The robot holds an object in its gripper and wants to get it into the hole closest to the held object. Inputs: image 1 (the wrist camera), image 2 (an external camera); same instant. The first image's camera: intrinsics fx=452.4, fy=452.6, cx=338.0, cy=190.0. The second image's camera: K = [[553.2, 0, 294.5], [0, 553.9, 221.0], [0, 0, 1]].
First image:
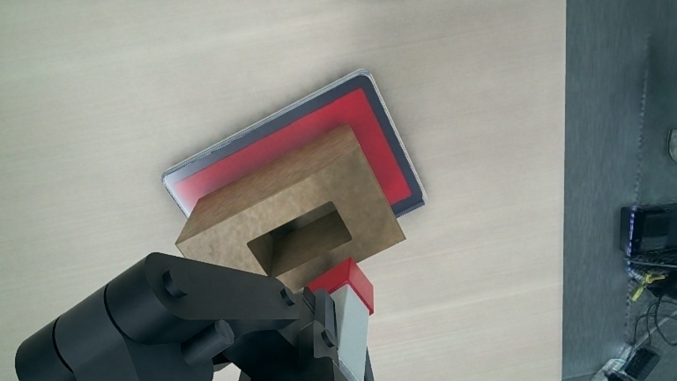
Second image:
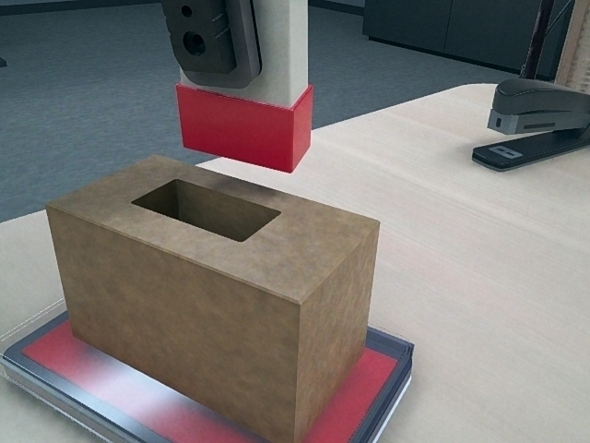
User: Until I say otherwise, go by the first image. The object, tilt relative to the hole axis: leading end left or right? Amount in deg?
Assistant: Right, 9 deg

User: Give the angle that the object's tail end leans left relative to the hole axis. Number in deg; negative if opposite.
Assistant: 9
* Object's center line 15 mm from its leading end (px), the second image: (245, 105)
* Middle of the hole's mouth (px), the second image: (205, 207)
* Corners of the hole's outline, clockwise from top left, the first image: (245, 243), (331, 200), (353, 239), (270, 279)
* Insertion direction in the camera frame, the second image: [-0.03, 0.87, 0.49]
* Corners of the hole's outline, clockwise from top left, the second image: (129, 202), (176, 178), (283, 212), (241, 243)
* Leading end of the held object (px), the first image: (326, 294)
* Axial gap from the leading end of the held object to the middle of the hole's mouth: 12.1 mm

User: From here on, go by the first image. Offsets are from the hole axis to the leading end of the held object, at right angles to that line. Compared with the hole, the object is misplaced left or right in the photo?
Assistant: Right

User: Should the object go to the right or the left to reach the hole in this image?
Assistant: The left

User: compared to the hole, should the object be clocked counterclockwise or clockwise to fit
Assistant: clockwise

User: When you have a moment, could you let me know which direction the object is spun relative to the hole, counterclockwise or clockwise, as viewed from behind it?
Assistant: Counterclockwise
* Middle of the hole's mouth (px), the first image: (300, 241)
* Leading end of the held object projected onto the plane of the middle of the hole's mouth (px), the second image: (247, 180)

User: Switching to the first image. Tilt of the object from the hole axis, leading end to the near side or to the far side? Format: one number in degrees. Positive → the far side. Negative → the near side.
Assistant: 7

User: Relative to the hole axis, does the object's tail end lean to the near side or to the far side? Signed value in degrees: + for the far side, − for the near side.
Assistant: -7

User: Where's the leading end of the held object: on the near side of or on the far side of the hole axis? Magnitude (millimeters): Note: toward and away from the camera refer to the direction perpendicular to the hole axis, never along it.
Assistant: Far side, 20.7 mm

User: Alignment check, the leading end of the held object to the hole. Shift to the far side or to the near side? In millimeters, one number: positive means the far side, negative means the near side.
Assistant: -20.7
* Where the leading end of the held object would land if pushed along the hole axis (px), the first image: (325, 279)
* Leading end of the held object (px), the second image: (247, 146)
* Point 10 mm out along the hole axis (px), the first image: (300, 252)

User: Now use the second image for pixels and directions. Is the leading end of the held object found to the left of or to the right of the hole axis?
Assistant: Right
